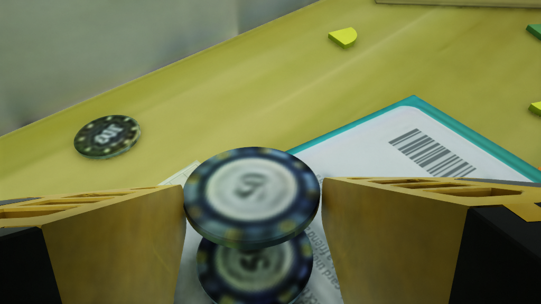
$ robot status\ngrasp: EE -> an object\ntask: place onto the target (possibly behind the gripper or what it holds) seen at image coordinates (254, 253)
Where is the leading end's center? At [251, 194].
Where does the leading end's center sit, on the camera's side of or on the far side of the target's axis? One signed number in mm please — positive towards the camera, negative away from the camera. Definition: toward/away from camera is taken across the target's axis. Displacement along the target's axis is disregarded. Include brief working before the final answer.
Leading end at [251, 194], target at [254, 253]
Gap along the axis ≈ 26.5 mm
Pushed straight on, it lands at [255, 242]
Its miss has a component of 10.6 px away from the camera
Scale that way ≈ 2.57 px/mm
Offset = 10.6 / 2.57 = 4.1 mm
=> -4.1
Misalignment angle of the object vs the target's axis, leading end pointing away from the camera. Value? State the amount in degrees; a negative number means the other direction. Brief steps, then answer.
If it were straight, the object would be seen about 39° from end-on
It's seen about 46° from end-on
Its top leans 46 - 39 = 7° away from the camera, so its leading end points towards the camera
=> -7
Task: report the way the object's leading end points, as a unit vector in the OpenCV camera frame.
[0.01, 0.79, 0.61]
